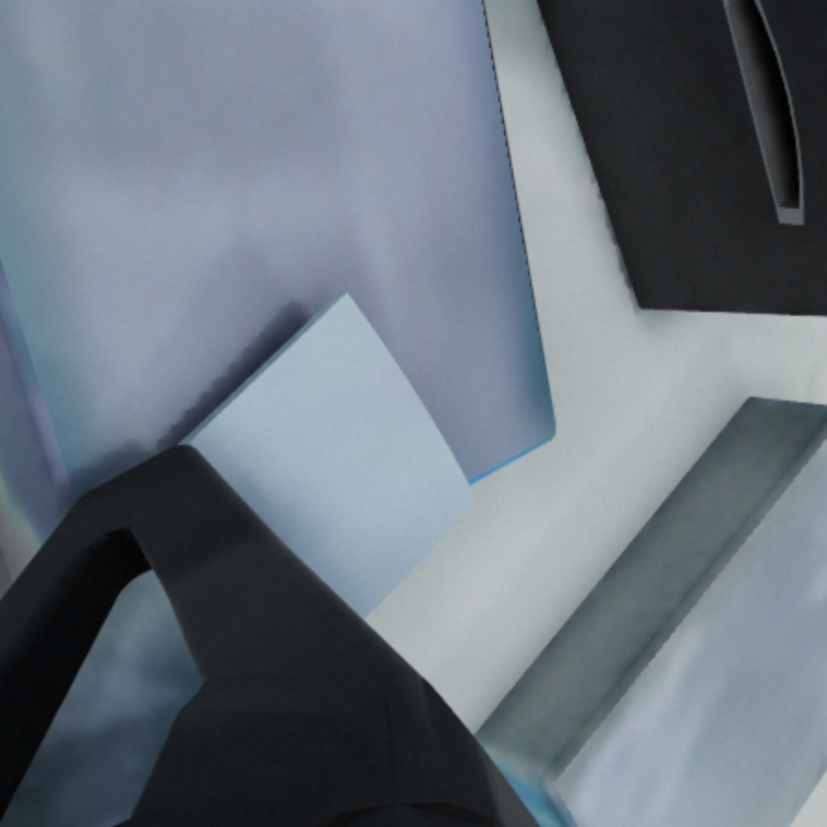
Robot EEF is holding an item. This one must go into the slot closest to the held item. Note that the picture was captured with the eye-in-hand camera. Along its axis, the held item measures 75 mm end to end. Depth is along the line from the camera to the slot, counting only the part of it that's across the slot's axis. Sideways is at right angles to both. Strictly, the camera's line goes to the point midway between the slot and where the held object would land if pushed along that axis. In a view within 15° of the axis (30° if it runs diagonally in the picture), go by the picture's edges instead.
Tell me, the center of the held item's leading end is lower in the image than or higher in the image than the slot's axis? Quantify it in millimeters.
4 mm higher

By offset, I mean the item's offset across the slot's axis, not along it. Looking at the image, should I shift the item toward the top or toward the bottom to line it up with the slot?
Shift it toward the bottom of the image.

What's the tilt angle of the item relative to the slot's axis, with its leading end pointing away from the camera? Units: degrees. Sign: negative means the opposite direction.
-13

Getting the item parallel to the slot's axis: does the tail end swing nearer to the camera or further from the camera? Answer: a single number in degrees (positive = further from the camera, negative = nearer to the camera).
-13
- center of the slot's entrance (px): (768, 97)
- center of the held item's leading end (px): (416, 403)
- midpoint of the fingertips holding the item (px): (230, 587)
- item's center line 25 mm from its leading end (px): (267, 548)
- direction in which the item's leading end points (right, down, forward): [0.71, -0.68, 0.18]
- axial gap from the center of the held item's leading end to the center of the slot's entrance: 78 mm
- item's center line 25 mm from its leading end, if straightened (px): (277, 539)
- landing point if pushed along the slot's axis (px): (750, 75)
